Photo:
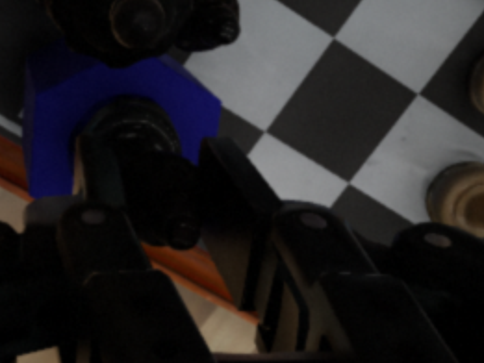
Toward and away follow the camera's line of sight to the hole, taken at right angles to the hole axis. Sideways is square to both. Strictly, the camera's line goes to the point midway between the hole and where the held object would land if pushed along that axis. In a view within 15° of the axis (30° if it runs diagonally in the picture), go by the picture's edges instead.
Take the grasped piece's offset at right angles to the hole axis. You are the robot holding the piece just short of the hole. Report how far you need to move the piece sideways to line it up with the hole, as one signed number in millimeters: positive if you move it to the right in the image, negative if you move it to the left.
-1.1 mm
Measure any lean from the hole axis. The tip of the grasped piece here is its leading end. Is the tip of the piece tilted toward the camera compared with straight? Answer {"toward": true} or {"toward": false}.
{"toward": false}
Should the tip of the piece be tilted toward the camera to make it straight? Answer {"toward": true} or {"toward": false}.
{"toward": true}
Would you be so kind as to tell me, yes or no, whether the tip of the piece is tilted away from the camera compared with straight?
Yes
